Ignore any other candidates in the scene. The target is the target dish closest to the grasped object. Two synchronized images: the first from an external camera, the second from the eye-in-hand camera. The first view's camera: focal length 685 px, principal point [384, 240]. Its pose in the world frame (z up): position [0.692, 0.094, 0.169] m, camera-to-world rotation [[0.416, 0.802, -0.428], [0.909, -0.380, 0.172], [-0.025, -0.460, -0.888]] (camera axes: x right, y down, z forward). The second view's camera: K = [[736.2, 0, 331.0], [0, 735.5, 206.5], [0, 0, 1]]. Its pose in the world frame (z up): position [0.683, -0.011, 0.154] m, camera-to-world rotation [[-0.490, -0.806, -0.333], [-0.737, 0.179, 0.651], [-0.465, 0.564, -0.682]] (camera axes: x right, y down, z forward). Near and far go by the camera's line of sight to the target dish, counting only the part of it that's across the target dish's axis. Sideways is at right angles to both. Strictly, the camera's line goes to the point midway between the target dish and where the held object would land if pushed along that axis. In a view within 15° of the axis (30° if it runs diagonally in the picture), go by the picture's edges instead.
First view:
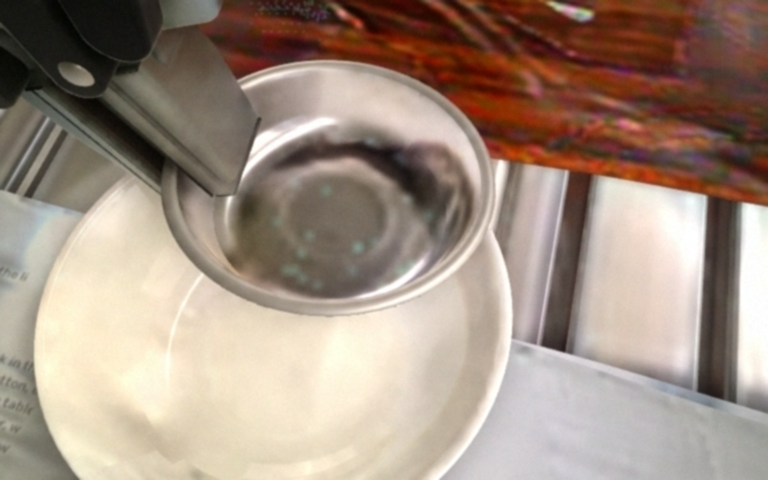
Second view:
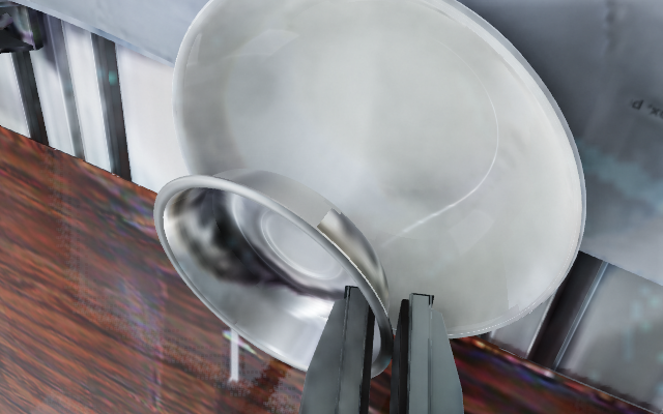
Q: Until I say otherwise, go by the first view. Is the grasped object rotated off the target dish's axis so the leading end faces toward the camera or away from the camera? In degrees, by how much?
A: Toward, 6 degrees
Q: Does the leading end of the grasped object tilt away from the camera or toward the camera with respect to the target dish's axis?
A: Toward
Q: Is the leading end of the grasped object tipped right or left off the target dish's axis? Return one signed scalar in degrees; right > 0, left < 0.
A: -7
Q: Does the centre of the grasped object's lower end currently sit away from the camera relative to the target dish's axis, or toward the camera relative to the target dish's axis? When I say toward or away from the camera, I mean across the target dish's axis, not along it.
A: Away
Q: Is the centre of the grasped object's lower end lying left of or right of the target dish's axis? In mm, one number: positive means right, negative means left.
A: 17
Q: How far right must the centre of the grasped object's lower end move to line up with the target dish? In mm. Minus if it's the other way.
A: -17
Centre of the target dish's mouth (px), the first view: [272, 299]
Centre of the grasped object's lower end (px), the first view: [331, 216]
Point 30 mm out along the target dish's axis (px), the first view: [243, 234]
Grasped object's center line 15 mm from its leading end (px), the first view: [331, 170]
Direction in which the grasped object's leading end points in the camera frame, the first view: [-0.06, 0.57, 0.82]
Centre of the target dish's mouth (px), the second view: [354, 178]
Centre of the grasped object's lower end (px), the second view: [302, 242]
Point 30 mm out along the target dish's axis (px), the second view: [286, 259]
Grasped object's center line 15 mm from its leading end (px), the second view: [266, 286]
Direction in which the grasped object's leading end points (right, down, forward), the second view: [0.52, -0.65, 0.56]
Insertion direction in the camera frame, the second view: [0.47, -0.56, 0.68]
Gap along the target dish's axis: 7 mm
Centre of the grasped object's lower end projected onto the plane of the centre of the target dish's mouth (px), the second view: [316, 224]
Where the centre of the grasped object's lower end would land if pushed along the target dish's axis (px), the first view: [334, 232]
